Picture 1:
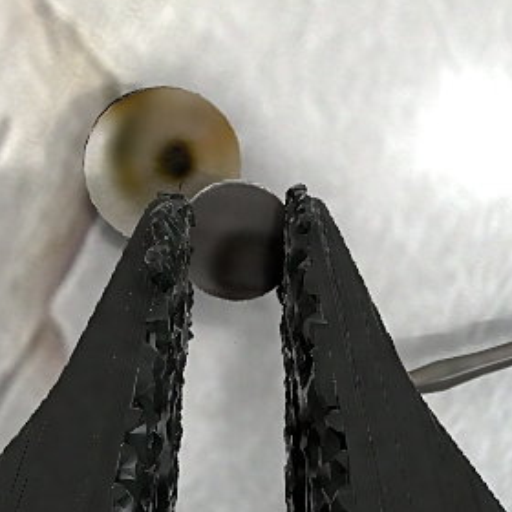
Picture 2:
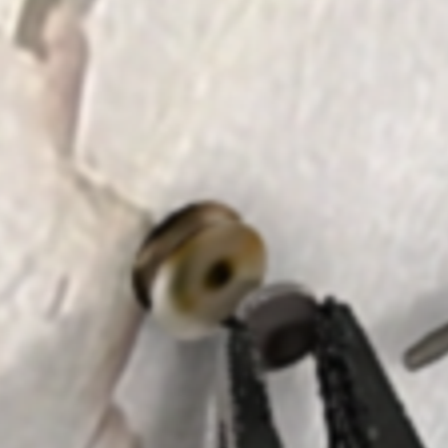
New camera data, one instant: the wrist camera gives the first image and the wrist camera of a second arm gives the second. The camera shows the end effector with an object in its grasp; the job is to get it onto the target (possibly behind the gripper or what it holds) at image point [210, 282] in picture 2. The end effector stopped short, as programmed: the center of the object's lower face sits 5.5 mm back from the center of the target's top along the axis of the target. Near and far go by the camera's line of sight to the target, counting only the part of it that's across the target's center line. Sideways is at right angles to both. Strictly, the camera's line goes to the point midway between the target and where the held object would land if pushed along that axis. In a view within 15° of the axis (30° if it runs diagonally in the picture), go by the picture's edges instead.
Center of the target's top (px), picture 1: (164,166)
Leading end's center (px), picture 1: (236,237)
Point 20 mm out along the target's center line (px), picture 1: (186,184)
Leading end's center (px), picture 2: (274,320)
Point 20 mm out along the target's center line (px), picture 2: (264,339)
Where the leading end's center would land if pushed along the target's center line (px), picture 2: (259,304)
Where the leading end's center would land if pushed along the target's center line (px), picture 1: (227,229)
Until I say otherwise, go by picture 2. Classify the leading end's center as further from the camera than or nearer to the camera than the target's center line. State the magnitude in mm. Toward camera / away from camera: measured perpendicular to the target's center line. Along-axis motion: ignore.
Further, 13.3 mm
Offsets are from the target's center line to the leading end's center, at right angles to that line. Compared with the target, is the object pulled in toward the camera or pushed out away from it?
Pushed out
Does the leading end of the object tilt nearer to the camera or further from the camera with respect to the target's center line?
Further
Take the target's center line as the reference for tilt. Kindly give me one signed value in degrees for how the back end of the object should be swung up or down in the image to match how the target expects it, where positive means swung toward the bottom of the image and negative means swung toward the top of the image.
-11°
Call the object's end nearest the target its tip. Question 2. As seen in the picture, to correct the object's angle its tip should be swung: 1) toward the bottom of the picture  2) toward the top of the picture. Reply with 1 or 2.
1
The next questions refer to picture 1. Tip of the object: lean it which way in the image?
Left
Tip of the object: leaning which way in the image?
Right
